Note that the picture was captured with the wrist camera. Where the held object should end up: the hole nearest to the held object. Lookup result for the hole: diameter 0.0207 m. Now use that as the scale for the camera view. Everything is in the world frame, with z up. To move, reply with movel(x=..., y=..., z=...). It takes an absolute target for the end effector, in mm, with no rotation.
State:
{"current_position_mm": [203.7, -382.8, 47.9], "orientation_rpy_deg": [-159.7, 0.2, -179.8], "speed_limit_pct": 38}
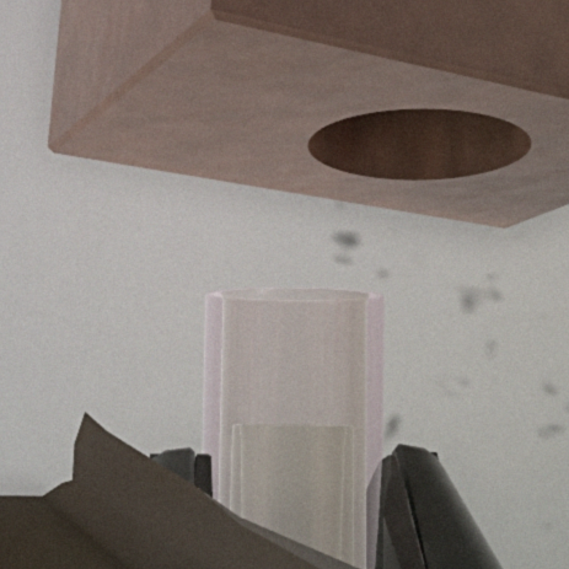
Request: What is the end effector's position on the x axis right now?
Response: 203.7 mm
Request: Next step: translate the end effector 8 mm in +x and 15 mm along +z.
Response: movel(x=211.7, y=-382.8, z=62.9)
